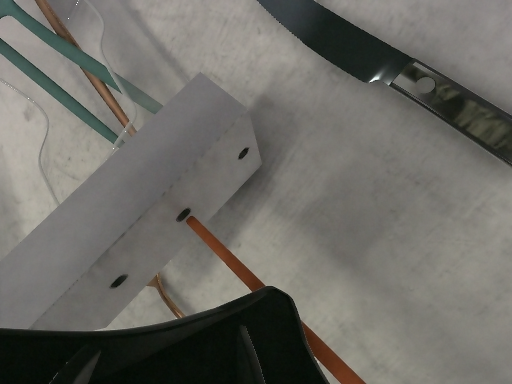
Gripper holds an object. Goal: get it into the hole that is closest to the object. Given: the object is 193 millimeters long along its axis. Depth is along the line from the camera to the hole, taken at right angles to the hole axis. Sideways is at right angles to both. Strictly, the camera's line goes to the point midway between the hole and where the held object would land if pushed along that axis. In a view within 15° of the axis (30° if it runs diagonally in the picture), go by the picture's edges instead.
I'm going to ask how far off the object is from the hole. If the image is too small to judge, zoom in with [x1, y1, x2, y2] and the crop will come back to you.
[130, 180, 230, 280]
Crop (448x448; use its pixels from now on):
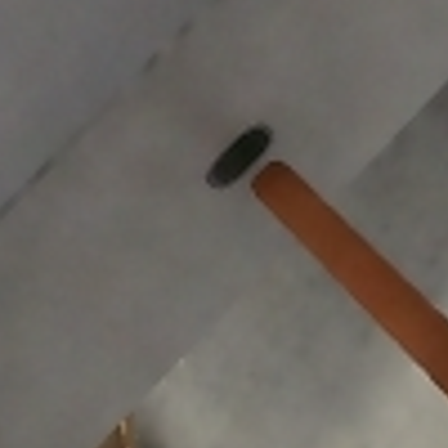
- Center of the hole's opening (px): (240, 156)
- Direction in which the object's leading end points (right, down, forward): [-0.72, -0.63, 0.29]
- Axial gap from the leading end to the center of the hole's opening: 2 mm
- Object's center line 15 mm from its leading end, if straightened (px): (362, 268)
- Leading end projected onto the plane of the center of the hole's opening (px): (251, 159)
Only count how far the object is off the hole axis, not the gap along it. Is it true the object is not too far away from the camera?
No
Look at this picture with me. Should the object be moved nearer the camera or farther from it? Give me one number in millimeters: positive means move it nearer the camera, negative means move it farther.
+3 mm
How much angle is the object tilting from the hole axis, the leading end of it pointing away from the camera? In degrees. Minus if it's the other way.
1
